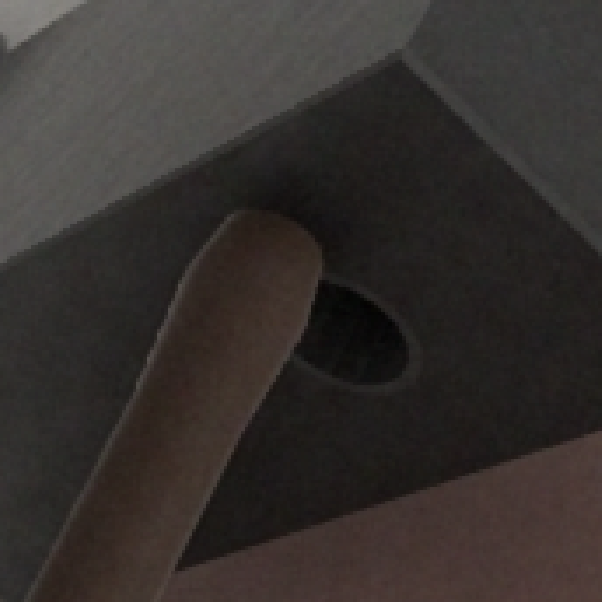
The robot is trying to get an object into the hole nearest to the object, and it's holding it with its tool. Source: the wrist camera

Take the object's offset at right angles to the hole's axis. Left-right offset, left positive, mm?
6 mm
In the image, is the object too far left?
Yes
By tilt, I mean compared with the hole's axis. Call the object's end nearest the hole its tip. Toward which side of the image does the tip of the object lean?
Left
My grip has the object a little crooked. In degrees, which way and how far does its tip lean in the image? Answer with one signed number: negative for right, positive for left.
2°
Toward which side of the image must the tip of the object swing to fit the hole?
Right
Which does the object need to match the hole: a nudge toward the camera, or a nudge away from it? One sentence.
It needs a nudge away from the camera.
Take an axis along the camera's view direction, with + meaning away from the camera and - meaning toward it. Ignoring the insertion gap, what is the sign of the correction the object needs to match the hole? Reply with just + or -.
+
